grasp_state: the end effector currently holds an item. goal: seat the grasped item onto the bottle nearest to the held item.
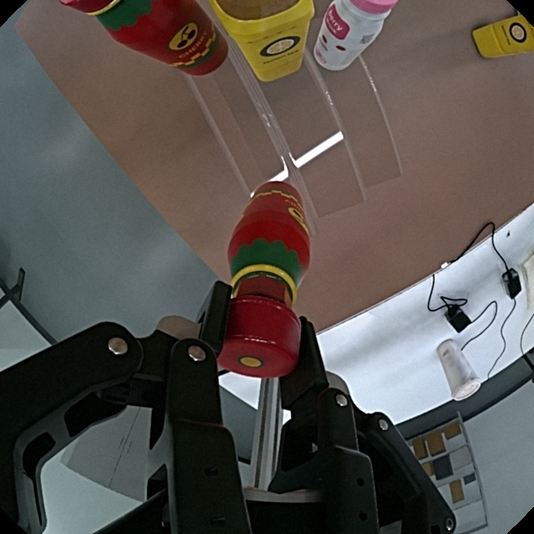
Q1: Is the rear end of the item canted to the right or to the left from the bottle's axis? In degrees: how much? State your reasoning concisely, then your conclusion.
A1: Leading end at [258, 322]
10 mm back along its center line: [254, 342]
If it were straight, that would be at [255, 339]
The difference has a component of 0.7 px to the left
At about 2.54 px/mm, that's 0.7 / 2.54 = 0.3 mm
Its rear end leans asin(0.3 / 10) = 2° that way, so its leading end points to the right
Answer: Left, 2°

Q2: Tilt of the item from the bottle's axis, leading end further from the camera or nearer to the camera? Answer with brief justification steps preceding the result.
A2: If it were straight, the item would be seen about 44° from end-on
It's seen about 56° from end-on
Its rear end leans 56 - 44 = 12° further from the camera, so its leading end points nearer to the camera
Answer: Nearer

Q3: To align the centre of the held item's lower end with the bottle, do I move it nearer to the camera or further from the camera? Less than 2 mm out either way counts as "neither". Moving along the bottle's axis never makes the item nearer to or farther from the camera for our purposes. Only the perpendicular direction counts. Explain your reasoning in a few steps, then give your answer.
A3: Leading end at [258, 322], bottle at [259, 316]
Gap along the axis ≈ 11.2 mm
Pushed straight on, it lands at [260, 305]
Its miss has a component of 11.0 px nearer to the camera
Scale that way ≈ 1.61 px/mm
Offset = 11.0 / 1.61 = 6.8 mm
Answer: Further
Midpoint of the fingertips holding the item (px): [257, 317]
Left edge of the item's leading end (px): [216, 314]
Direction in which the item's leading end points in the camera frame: [0.13, -0.67, 0.73]
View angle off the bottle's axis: 43°
